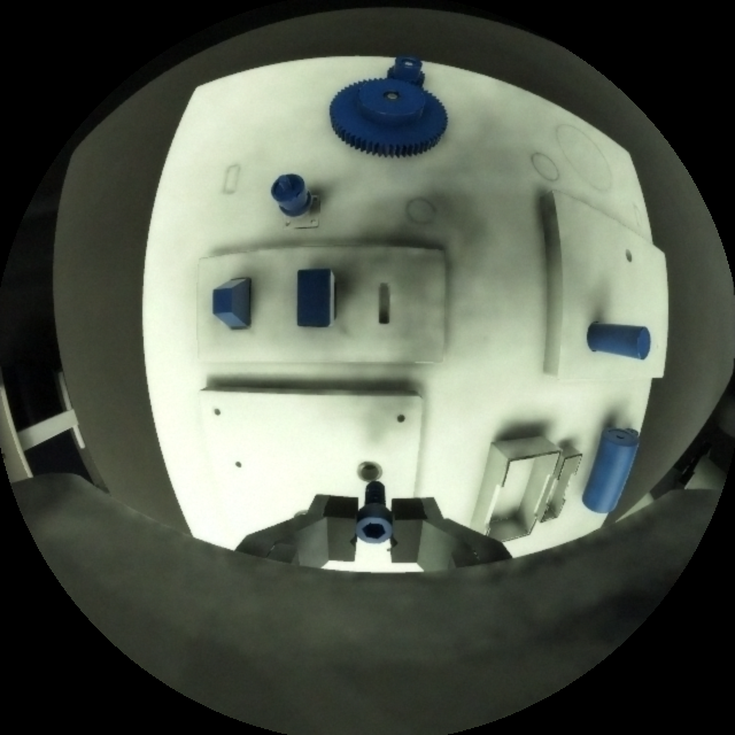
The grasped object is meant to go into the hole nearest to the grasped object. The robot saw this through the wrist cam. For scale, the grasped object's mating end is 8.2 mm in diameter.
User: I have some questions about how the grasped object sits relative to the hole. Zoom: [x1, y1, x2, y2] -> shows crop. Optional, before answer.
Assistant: [310, 430, 430, 550]
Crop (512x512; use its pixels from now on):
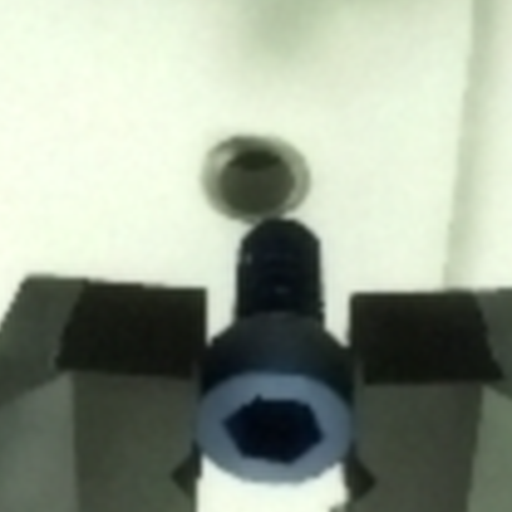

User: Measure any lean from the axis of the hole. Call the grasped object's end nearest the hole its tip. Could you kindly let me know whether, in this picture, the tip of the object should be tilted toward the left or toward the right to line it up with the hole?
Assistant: The tip should be tilted toward the left.

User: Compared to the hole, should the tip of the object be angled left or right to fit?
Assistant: Left.

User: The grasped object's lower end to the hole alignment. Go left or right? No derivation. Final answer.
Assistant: left

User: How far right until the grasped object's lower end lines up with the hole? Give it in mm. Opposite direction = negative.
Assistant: -2

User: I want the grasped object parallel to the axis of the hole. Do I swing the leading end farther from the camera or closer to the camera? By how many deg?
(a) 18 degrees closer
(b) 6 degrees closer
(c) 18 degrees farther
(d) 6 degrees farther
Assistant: b

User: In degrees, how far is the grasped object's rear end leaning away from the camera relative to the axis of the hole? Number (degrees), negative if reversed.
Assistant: -6

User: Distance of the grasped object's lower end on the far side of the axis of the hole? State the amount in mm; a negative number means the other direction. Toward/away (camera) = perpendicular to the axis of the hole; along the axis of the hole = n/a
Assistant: -4

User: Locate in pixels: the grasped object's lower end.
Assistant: [279, 250]

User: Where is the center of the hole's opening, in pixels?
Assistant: [256, 182]

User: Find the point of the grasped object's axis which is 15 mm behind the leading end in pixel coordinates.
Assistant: [275, 336]

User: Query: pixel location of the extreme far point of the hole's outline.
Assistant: [258, 213]

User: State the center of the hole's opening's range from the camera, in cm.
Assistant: 13.1 cm

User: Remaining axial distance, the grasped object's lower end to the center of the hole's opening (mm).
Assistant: 19 mm

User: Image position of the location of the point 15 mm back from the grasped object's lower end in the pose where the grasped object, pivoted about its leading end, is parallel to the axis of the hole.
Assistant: [288, 348]

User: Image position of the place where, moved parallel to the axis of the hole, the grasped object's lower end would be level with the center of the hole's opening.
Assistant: [271, 151]

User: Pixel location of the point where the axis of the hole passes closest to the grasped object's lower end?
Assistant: [262, 283]

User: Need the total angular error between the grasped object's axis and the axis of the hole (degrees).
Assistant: 7
